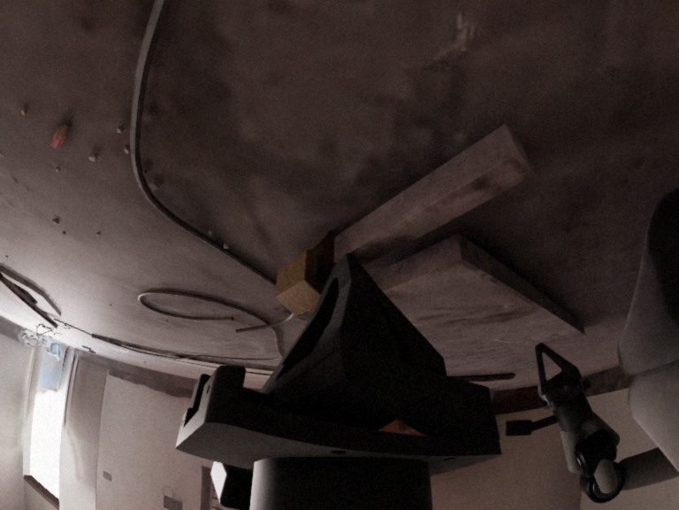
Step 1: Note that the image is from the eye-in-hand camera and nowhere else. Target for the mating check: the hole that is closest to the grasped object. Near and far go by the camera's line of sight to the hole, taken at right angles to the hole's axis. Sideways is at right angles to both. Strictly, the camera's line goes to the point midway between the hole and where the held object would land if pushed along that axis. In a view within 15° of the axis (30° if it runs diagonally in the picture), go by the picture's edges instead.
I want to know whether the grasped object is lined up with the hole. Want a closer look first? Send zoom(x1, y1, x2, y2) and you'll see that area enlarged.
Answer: zoom(280, 180, 420, 320)
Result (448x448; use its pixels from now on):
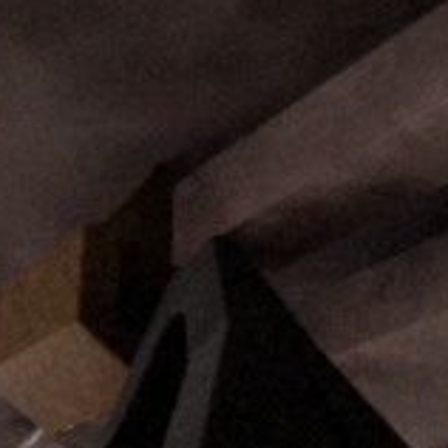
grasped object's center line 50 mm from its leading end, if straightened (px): (425, 109)
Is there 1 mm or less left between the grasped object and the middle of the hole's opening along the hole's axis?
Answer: no
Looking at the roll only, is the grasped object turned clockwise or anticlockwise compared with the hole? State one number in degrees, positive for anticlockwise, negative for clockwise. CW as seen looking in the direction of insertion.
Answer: 0
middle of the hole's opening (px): (156, 295)
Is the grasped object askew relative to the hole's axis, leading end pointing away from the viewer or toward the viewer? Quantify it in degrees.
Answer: 0°
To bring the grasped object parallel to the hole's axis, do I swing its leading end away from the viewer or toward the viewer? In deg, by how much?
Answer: 0°
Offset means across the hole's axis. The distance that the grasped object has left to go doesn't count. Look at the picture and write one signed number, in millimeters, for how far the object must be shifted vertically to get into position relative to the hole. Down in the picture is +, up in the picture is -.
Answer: +4.2 mm
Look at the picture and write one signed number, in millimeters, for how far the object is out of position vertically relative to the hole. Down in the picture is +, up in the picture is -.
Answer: -4.2 mm
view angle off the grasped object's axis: 46°
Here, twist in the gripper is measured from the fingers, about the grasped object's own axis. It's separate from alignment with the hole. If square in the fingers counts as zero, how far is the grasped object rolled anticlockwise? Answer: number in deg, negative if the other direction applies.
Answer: 11
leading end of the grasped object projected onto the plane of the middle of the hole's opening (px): (165, 263)
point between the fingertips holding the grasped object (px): (203, 260)
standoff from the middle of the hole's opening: 13.0 mm
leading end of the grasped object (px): (209, 237)
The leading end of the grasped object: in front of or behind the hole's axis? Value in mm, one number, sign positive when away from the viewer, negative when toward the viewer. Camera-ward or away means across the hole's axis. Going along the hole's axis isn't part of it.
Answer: 5.8
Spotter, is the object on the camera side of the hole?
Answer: No
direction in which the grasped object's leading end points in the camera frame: [-0.60, 0.36, 0.71]
